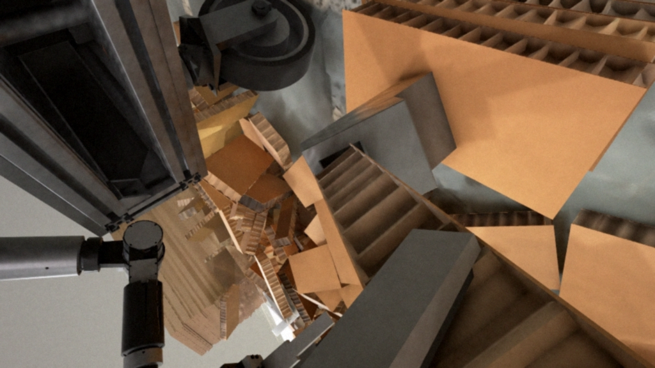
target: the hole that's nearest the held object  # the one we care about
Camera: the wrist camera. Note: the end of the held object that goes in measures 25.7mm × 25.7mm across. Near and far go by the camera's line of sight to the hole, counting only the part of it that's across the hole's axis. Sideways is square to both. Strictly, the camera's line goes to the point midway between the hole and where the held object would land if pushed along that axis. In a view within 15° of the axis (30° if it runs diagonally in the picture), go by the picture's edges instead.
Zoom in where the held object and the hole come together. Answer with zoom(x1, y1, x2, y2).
zoom(260, 120, 440, 300)
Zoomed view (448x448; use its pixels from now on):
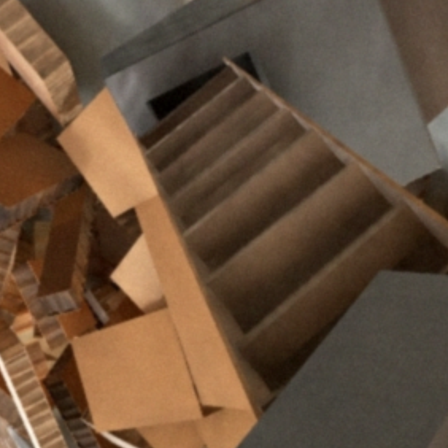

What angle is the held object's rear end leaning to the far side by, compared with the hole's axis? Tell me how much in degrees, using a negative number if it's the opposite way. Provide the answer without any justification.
-1

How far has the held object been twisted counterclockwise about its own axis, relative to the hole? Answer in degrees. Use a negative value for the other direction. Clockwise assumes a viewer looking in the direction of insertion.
12

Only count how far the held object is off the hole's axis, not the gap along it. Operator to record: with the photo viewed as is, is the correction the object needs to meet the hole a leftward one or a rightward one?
Rightward

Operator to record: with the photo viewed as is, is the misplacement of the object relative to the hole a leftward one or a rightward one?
Leftward

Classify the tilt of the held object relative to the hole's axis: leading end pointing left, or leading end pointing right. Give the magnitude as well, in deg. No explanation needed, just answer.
4° left

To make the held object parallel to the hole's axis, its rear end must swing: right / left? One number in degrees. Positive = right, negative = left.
-4
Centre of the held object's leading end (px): (213, 138)
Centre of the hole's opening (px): (223, 126)
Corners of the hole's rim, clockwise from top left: (145, 102), (253, 48), (298, 149), (195, 199)
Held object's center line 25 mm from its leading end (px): (241, 172)
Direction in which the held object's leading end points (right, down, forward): [-0.16, -0.29, 0.94]
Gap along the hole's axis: 5 mm
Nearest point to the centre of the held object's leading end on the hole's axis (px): (227, 132)
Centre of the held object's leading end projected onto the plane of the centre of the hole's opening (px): (210, 131)
